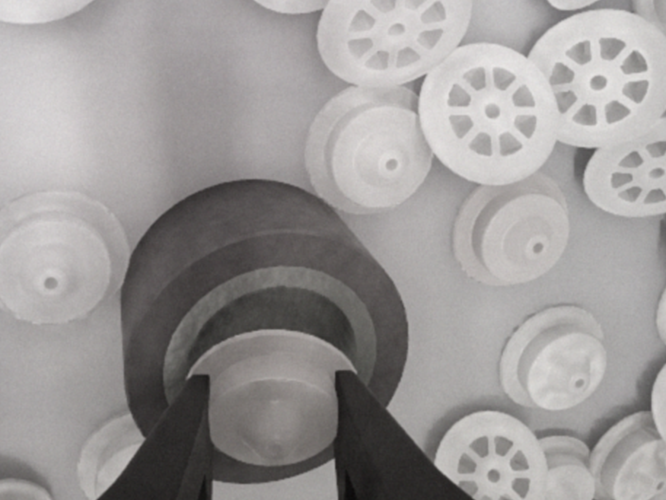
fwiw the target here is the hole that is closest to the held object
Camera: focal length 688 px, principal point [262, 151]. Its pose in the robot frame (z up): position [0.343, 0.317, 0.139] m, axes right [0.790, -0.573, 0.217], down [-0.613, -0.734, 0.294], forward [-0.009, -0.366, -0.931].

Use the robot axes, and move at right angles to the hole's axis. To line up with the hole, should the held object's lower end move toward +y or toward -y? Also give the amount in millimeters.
-y, 3 mm

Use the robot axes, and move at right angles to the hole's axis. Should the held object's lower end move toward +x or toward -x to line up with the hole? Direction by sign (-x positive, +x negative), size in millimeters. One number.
-1

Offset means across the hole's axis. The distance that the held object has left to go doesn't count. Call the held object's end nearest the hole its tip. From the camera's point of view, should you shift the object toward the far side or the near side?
The far side

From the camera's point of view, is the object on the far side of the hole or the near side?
The near side

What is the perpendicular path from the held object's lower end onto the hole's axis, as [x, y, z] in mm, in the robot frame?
[0.8, -2.6, 0.0]

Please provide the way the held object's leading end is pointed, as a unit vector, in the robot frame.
[0.29, 0.08, -0.95]

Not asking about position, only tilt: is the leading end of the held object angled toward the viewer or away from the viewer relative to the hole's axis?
Toward
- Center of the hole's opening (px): [273, 365]
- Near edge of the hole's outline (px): [245, 293]
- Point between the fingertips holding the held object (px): [272, 401]
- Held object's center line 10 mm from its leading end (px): [274, 440]
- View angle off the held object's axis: 50 deg
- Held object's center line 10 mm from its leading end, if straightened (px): [287, 427]
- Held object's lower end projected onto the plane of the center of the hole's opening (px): [261, 359]
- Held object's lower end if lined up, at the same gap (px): [284, 393]
